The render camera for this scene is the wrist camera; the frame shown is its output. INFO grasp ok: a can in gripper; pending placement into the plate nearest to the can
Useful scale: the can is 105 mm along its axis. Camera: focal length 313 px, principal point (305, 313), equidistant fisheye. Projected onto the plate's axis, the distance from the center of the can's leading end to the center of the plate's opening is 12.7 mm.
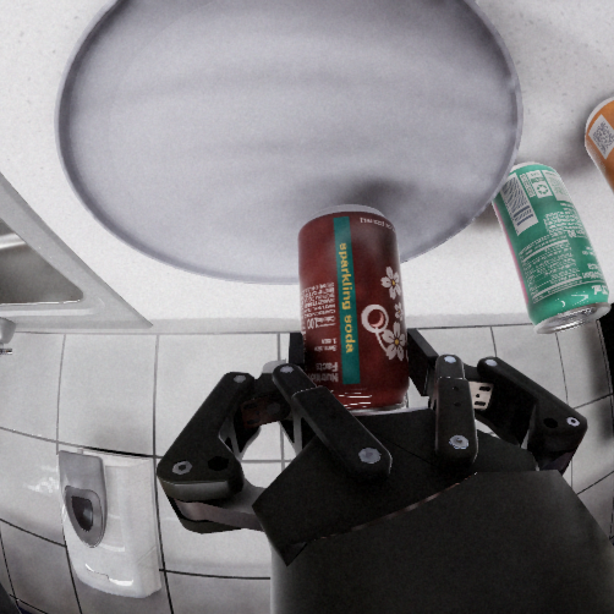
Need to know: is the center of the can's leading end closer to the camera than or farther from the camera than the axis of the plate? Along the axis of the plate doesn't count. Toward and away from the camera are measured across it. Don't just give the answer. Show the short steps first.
Leading end at (345, 222), plate at (290, 187)
Gap along the axis ≈ 12.7 mm
Pushed straight in, it lands at (343, 205)
Its miss has a component of 22.9 px farther from the camera
Scale that way ≈ 1.09 px/mm
Offset = 22.9 / 1.09 = 21.0 mm
Final answer: Farther

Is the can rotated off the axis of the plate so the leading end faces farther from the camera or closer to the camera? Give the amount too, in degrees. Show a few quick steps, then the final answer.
If it were straight, the can would be seen about 55° from end-on
It's seen about 65° from end-on
Its tail end leans 65 - 55 = 10° farther from the camera, so its leading end points closer to the camera
Final answer: 10° closer

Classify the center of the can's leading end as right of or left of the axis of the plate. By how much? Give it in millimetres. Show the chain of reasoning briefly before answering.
Leading end at (345, 222), plate at (290, 187)
Gap along the axis ≈ 12.7 mm
Pushed straight in, it lands at (343, 205)
Its miss has a component of 51.6 px right
Scale that way ≈ 1.72 px/mm
Offset = 51.6 / 1.72 = 30.0 mm
Final answer: 30.0 mm right
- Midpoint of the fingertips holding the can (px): (352, 343)
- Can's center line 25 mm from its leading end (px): (348, 262)
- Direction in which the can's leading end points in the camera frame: [-0.03, -0.99, 0.16]
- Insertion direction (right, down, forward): [-0.05, -0.94, 0.33]
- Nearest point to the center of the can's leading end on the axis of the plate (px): (290, 204)
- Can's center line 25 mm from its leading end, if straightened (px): (350, 259)
